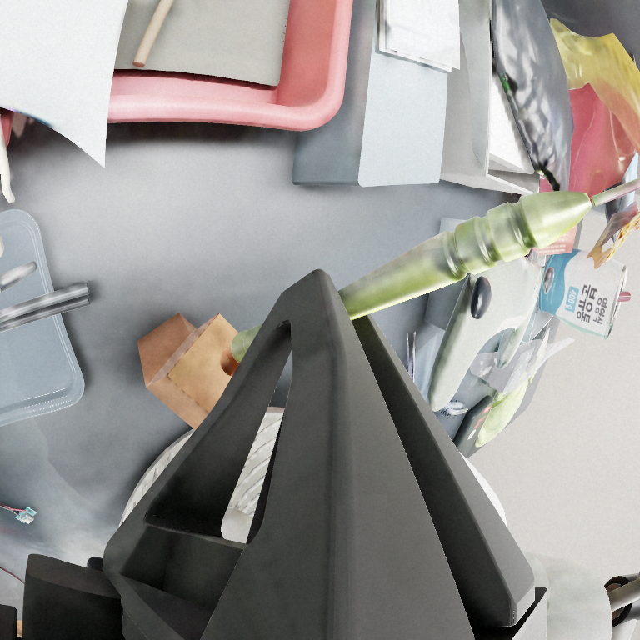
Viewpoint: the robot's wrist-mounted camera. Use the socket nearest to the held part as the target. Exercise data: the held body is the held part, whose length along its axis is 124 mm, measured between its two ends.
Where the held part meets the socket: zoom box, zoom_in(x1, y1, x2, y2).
zoom_in(160, 300, 270, 410)
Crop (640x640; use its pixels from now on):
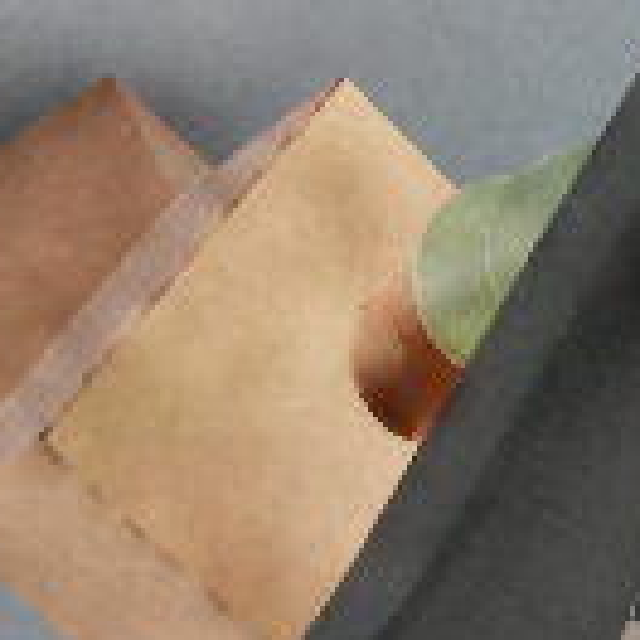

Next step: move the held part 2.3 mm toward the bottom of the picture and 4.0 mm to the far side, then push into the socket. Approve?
Yes. It's already straight, so go ahead.

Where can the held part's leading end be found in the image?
(484, 287)

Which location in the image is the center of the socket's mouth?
(430, 353)

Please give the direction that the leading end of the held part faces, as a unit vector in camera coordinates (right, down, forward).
[-0.69, 0.29, 0.66]

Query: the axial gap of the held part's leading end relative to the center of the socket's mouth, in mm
15.0

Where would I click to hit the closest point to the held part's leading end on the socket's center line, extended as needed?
(555, 301)

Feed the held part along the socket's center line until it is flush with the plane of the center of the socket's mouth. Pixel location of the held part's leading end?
(365, 342)
